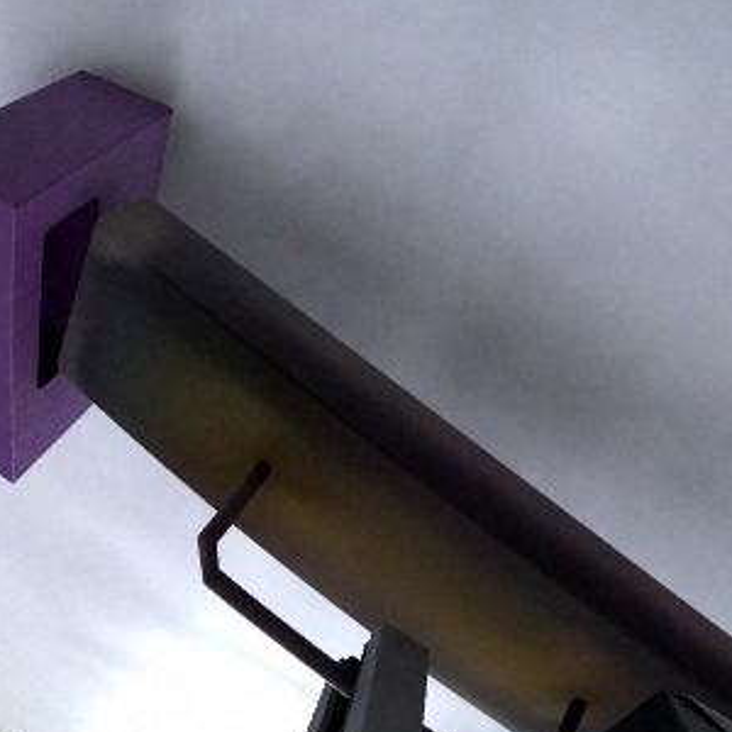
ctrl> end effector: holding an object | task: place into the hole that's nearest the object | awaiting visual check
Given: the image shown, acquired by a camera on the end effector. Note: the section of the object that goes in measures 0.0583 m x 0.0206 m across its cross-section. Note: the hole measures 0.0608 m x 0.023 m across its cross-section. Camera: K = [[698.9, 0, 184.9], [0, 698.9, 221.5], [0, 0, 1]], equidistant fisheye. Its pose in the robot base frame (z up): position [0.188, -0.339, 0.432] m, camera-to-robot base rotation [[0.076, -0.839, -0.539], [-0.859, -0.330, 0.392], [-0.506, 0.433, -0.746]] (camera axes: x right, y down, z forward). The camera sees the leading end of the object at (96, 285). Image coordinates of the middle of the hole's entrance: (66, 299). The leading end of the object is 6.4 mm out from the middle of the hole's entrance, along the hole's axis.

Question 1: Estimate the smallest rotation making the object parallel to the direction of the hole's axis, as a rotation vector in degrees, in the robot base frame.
[8, -1, 7]

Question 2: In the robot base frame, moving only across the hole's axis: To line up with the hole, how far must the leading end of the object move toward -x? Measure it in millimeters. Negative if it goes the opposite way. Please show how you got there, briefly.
Move toward the bottom of the picture ≈ 7.5 mm, along [-0.67, 0.08, 0.74]
Move further from the camera ≈ 1.3 mm, along [-0.74, 0.08, -0.67]
x: 7.5 × -0.67 + 1.3 × -0.74 = -6.0 mm
Answer: 6.0

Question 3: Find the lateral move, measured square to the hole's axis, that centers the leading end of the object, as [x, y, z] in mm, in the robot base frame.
[-6.0, 0.7, 4.7]

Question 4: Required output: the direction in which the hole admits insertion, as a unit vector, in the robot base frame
[0.11, 0.99, 0.00]

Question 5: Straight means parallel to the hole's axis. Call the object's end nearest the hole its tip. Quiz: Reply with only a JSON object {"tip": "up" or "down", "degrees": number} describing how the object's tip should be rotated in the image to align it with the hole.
{"tip": "down", "degrees": 10}

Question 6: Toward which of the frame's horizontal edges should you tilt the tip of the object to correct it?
Toward the bottom edge

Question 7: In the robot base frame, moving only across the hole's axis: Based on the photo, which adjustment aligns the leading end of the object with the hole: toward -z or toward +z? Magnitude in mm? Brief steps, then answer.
Move toward the bottom of the picture ≈ 7.5 mm, along [-0.67, 0.08, 0.74]
Move further from the camera ≈ 1.3 mm, along [-0.74, 0.08, -0.67]
z: 7.5 × 0.74 + 1.3 × -0.67 = 4.7 mm
Answer: 4.7 mm +z

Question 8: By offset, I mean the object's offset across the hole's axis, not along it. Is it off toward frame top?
Yes

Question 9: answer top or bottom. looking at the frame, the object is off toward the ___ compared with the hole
top
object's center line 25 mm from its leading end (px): (164, 343)
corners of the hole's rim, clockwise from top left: (43, 231), (101, 192), (83, 350), (36, 392)
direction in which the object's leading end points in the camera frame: [-0.75, -0.56, 0.35]
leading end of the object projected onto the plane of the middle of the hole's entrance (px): (78, 275)
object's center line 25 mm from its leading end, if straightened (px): (173, 329)
